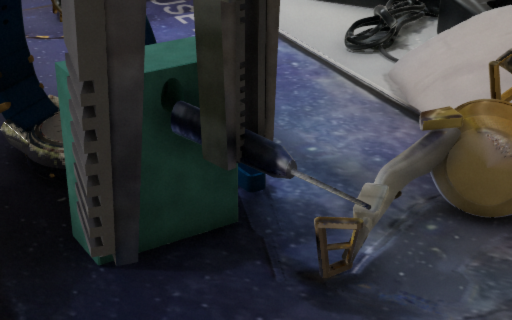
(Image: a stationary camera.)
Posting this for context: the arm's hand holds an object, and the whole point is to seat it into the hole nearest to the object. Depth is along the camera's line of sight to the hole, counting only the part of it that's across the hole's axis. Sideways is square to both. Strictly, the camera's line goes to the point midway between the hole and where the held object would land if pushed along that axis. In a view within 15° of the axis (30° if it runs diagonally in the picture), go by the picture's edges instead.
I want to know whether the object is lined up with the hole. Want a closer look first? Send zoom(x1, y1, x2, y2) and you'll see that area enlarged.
zoom(100, 20, 270, 190)
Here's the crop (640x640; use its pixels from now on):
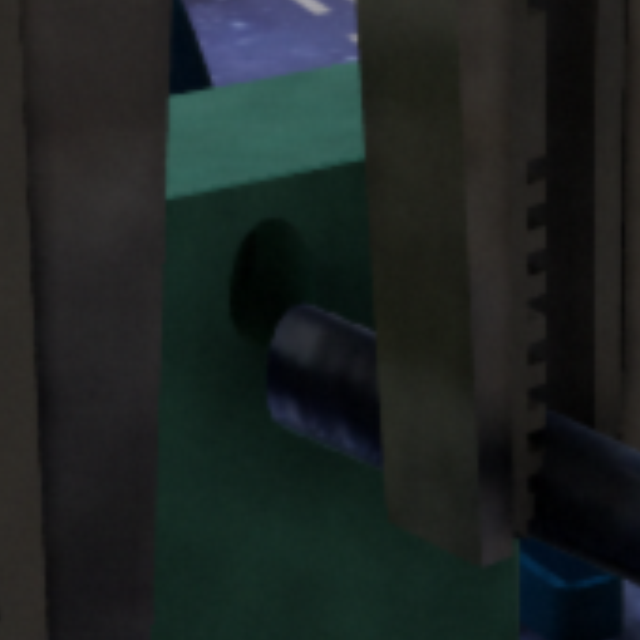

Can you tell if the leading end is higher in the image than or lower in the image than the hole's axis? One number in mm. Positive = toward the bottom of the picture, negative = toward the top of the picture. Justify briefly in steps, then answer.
Leading end at (296, 364), hole at (272, 283)
Gap along the axis ≈ 7.8 mm
Pushed straight in, it lands at (257, 336)
Its miss has a component of 52.1 px toward the bottom of the picture
Scale that way ≈ 10.62 px/mm
Offset = 52.1 / 10.62 = 4.9 mm
So: 4.9

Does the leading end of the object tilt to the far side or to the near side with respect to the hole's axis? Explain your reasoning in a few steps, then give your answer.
If it were straight, the object would be seen about 35° from end-on
It's seen about 44° from end-on
Its back end leans 44 - 35 = 9° to the far side, so its leading end points to the near side
So: near side

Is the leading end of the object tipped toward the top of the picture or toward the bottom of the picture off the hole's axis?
down

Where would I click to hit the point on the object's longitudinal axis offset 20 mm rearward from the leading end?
(440, 428)

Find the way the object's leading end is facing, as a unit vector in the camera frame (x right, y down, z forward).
[-0.70, -0.32, 0.64]

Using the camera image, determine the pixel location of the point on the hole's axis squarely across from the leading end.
(311, 310)
